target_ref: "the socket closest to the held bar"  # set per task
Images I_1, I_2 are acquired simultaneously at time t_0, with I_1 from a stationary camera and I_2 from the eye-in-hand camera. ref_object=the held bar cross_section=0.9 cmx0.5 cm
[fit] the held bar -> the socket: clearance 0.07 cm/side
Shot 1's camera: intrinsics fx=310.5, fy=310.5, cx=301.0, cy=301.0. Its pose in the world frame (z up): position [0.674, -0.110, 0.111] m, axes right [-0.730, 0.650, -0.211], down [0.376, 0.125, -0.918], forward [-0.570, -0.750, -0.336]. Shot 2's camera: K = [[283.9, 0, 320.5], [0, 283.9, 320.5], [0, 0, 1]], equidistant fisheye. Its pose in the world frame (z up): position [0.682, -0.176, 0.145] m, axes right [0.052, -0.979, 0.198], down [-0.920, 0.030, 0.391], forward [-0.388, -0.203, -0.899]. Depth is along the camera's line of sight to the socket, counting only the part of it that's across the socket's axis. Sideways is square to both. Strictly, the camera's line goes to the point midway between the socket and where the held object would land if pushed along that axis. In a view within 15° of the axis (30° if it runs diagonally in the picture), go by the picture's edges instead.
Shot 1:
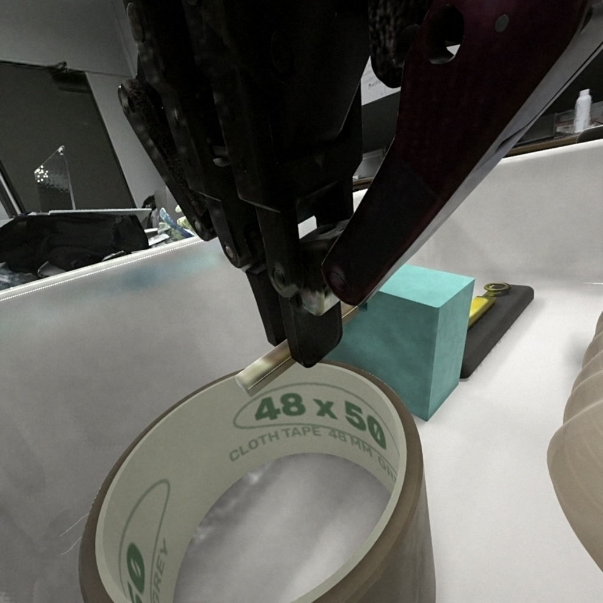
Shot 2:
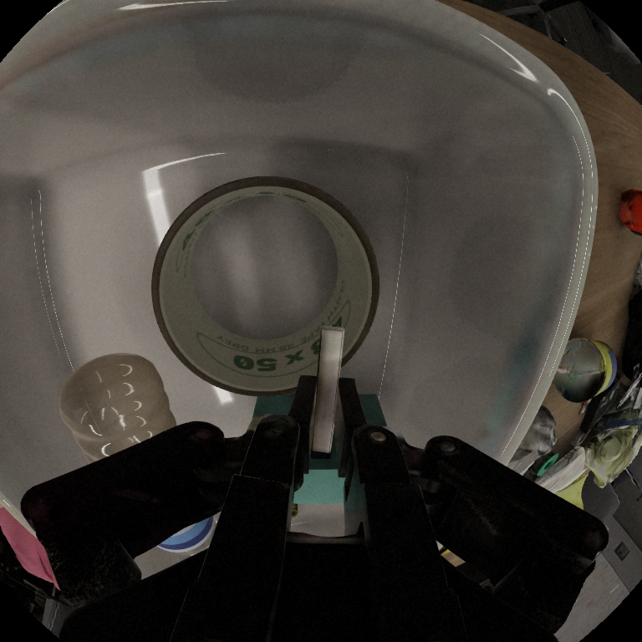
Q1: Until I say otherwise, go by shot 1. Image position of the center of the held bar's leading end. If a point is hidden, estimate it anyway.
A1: (351, 305)
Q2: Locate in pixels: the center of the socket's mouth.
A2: (358, 304)
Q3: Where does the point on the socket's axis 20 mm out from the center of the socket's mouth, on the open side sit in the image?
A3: (328, 322)
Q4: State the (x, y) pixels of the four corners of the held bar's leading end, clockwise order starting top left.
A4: (343, 297), (359, 306), (358, 314), (343, 305)
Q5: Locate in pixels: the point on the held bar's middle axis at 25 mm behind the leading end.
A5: (311, 335)
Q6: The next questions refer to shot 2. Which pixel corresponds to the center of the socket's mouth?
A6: (321, 454)
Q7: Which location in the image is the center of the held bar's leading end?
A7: (321, 449)
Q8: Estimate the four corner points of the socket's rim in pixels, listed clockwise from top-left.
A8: (310, 449), (331, 449), (332, 458), (310, 458)
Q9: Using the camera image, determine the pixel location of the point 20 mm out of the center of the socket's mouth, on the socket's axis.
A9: (323, 425)
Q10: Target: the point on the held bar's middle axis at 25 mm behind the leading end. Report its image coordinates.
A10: (325, 405)
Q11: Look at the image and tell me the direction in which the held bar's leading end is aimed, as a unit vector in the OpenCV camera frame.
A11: [-0.07, 0.96, 0.26]
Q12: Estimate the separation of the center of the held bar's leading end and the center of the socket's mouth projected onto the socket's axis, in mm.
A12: 5.5
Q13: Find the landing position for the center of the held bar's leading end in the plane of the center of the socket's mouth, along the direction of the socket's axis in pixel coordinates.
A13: (320, 456)
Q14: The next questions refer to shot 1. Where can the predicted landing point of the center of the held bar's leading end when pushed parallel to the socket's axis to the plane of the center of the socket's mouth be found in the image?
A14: (358, 301)
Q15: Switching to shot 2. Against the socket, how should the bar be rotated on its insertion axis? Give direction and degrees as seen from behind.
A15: Anticlockwise 11°
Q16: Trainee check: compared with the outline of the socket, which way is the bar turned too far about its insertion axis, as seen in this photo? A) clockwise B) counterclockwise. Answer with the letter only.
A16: A
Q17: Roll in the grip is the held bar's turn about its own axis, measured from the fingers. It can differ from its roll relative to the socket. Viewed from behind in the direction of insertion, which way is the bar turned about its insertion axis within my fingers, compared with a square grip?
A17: Clockwise
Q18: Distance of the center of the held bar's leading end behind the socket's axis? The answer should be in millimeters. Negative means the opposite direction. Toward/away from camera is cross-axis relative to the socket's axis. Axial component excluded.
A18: -1.6
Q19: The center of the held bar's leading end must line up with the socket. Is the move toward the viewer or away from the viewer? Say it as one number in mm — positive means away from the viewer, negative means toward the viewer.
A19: +1.6
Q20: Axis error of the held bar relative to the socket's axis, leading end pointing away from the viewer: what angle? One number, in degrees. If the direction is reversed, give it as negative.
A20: -8
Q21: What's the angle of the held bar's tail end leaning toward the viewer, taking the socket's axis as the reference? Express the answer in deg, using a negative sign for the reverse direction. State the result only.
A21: -8
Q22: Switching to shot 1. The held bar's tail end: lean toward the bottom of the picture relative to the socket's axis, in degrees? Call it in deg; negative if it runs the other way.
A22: +5
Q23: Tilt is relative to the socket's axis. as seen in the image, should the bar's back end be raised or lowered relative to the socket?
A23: it should be raised.
